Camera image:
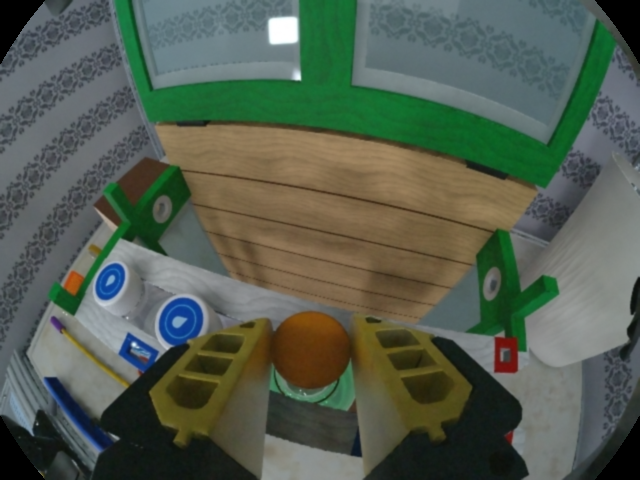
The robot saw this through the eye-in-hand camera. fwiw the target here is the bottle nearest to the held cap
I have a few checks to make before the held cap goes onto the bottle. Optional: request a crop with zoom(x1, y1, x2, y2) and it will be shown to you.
zoom(220, 270, 380, 430)
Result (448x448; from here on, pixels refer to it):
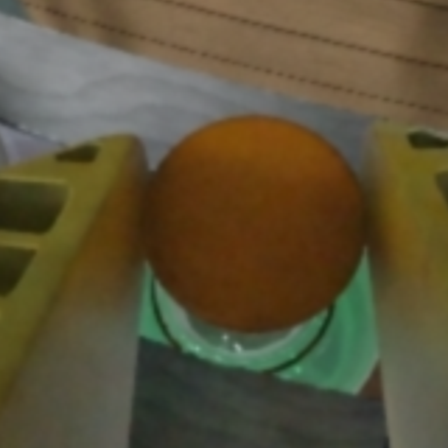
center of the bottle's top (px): [239, 279]
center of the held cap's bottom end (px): [254, 232]
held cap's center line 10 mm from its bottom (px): [254, 223]
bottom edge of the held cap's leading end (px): [253, 334]
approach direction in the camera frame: [-0.01, 0.60, 0.80]
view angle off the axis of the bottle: 7.5 deg
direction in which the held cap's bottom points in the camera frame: [-0.02, 0.55, 0.84]

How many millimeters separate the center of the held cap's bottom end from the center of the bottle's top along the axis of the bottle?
Unclear when looking along the axis: about 0 to 6 mm. A look from the side would help.
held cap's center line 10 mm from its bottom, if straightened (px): [253, 218]
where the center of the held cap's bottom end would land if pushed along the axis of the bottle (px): [255, 236]

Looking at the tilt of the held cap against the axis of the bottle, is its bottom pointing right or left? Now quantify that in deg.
left, 0.7 deg

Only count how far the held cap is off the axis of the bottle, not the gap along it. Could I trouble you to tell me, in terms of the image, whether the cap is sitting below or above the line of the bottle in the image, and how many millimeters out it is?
Above, 6.7 mm

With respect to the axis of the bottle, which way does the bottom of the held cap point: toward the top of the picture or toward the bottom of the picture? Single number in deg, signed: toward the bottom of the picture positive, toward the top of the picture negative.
-3.6
